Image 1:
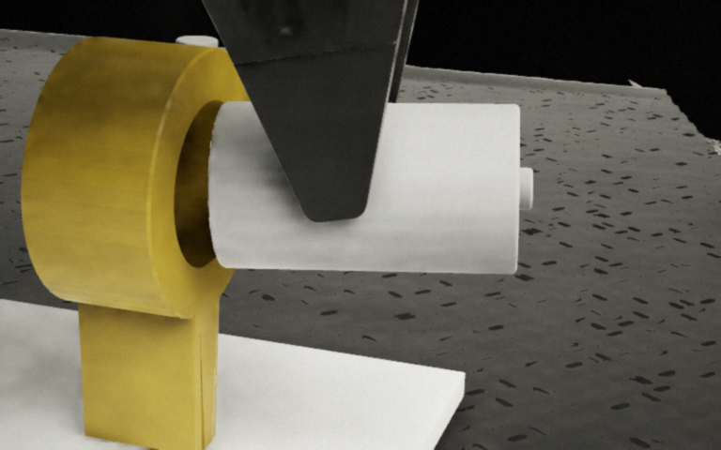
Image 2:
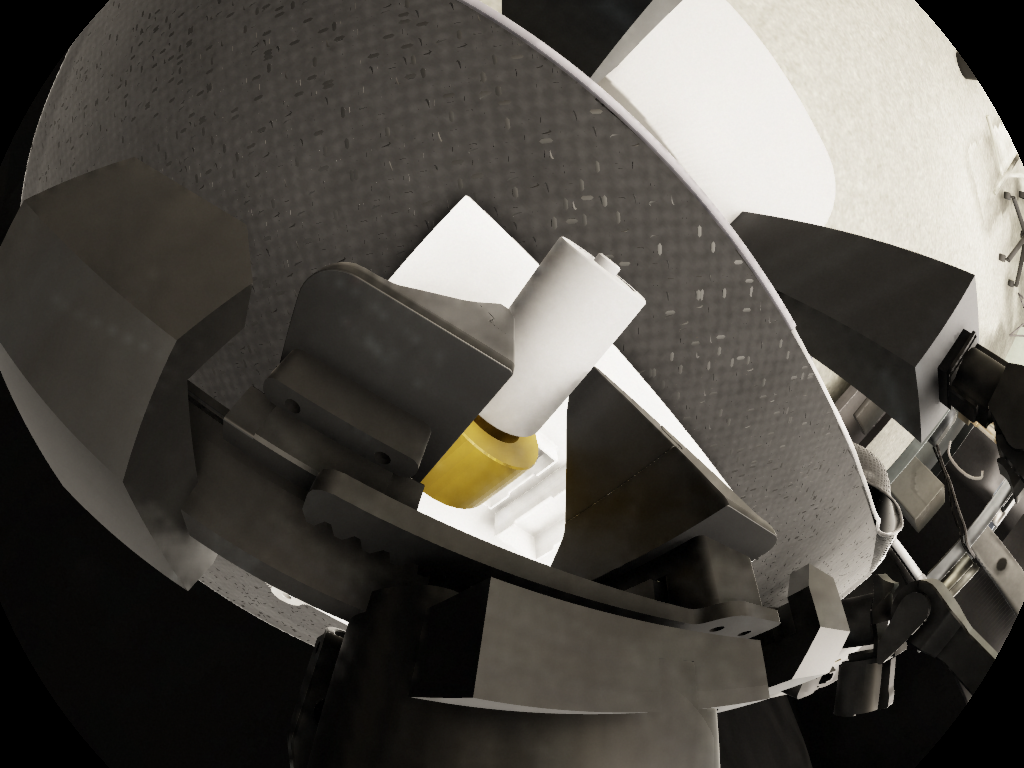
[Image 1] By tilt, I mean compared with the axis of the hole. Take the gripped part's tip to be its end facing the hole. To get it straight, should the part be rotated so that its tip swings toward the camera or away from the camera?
Away from the camera
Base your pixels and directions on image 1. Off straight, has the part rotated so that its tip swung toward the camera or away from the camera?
Toward the camera
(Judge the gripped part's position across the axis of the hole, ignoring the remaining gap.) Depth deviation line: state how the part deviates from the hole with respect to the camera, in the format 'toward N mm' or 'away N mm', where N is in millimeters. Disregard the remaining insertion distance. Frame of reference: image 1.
toward 2.9 mm
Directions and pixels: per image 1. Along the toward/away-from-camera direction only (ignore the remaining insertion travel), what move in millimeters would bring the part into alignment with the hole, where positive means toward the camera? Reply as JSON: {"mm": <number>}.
{"mm": -2.9}
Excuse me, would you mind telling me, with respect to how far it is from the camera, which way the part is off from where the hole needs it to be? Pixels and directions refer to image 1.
Too near the camera
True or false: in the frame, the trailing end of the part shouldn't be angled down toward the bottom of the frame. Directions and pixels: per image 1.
False
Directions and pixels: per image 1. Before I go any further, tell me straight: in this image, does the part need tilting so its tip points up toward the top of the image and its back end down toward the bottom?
Yes
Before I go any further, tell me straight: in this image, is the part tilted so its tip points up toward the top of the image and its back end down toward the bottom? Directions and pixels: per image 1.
No
